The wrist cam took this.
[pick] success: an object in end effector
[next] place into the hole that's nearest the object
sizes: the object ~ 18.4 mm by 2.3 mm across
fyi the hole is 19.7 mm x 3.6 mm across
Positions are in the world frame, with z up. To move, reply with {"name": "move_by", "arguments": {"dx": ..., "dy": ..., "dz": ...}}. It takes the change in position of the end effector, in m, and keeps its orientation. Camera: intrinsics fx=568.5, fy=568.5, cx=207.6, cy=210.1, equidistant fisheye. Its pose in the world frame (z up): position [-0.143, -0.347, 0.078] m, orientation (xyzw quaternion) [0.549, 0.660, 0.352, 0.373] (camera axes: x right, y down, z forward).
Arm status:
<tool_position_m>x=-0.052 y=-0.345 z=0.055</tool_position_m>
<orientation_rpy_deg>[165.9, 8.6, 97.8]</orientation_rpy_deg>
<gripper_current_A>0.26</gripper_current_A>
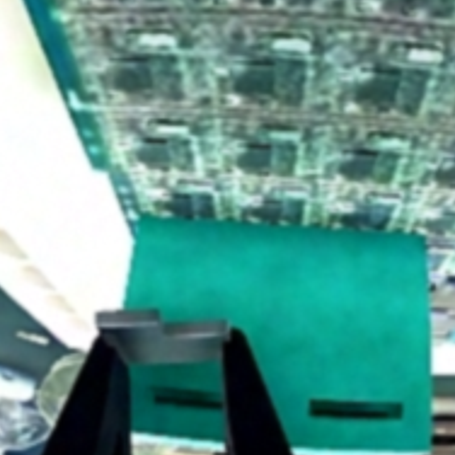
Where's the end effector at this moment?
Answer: x=-0.052 y=-0.345 z=0.055
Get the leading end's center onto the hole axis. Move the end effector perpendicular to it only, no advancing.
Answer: {"name": "move_by", "arguments": {"dx": 0.000, "dy": 0.002, "dz": 0.003}}
